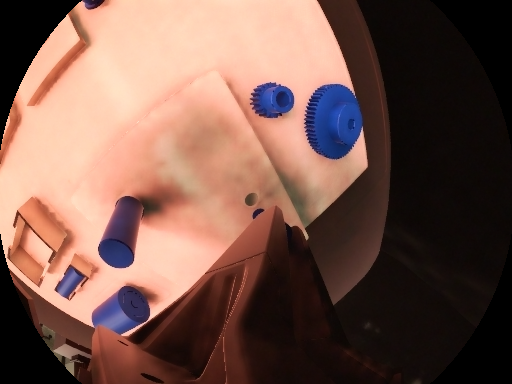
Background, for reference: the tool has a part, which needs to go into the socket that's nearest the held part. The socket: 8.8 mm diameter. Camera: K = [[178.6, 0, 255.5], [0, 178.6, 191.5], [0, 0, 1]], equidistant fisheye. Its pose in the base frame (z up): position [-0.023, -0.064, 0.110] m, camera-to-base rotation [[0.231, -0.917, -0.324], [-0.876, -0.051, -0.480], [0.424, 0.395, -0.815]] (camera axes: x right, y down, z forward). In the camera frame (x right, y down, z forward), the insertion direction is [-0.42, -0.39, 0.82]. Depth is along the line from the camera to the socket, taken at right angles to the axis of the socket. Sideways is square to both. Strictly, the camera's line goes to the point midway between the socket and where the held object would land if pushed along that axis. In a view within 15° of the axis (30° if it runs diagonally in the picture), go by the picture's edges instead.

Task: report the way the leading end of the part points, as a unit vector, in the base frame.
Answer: [-0.18, -0.18, -0.97]

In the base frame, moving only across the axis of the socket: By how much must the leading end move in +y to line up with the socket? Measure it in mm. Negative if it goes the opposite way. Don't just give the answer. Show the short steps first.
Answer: Move right ≈ 2.9 mm, along [0.77, -0.64, 0.00]
Move away from the camera ≈ -0.8 mm, along [-0.64, -0.77, 0.00]
y: 2.9 × -0.64 + -0.8 × -0.77 = -1.2 mm
Final answer: -1.2

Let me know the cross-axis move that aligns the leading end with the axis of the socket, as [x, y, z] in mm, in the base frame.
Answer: [2.7, -1.3, 0.0]

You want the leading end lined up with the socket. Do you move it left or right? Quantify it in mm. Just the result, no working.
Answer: 2.9 mm right
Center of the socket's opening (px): (251, 199)
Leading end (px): (259, 214)
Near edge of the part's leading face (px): (254, 210)
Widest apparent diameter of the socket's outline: 14 px
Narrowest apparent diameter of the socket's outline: 12 px
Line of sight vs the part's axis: 27°
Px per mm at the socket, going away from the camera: 1.3
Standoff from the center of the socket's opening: 14.5 mm
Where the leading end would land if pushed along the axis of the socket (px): (249, 203)
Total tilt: 15°
